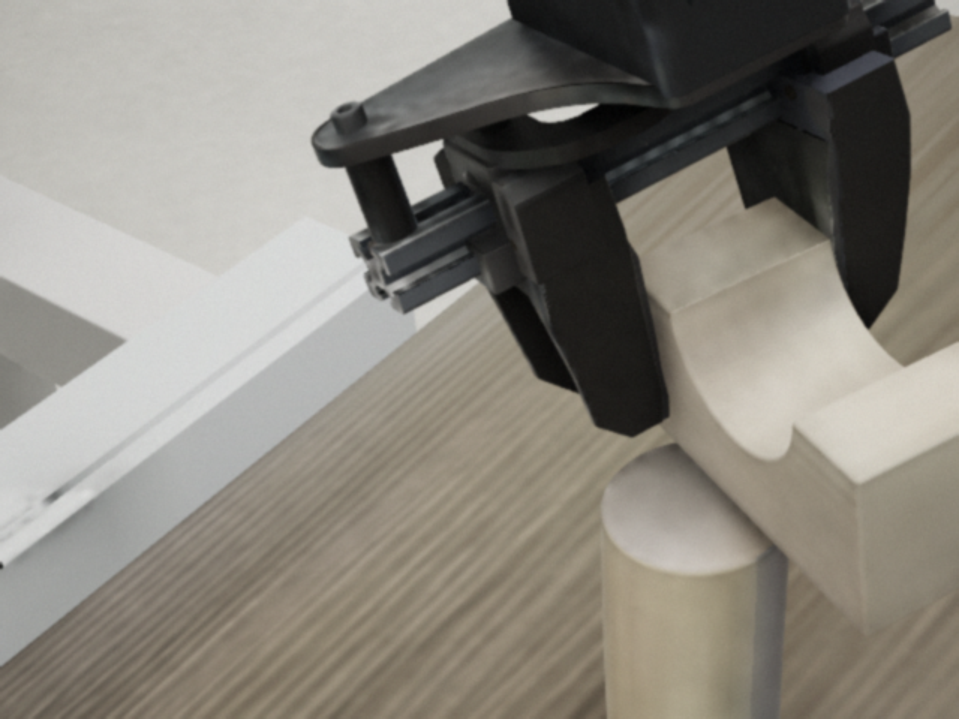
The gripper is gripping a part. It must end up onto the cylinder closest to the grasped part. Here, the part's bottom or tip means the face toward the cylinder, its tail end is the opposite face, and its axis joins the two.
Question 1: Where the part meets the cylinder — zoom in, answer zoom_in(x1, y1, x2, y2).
zoom_in(439, 199, 959, 719)
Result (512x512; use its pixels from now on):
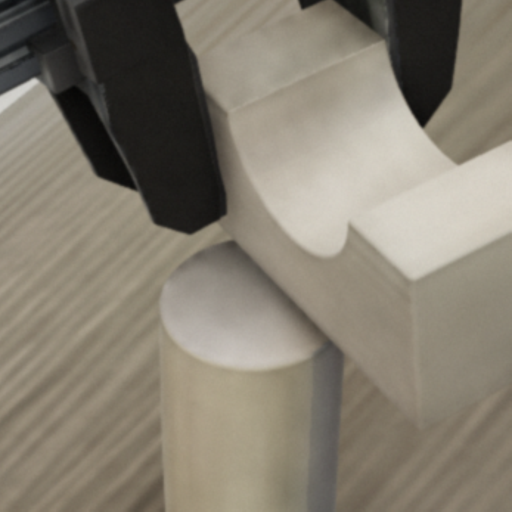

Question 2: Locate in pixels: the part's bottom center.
(378, 269)

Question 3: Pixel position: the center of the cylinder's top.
(252, 297)

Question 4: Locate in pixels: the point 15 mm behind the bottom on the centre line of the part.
(372, 196)

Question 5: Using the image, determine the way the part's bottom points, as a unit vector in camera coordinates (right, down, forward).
[0.18, 0.77, 0.61]

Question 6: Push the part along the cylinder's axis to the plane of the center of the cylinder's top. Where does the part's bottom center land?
(377, 288)

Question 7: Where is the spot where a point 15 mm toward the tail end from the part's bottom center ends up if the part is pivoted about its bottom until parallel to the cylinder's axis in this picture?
(382, 195)

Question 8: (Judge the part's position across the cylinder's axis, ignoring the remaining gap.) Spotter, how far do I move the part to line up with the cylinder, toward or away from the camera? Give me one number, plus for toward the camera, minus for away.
+3 mm

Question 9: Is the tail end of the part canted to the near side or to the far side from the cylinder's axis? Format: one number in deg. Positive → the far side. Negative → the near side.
-1

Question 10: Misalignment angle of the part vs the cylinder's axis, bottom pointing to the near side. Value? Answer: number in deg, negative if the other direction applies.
-1

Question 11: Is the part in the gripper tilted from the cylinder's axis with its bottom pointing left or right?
Right

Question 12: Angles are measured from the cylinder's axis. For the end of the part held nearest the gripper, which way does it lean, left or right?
left
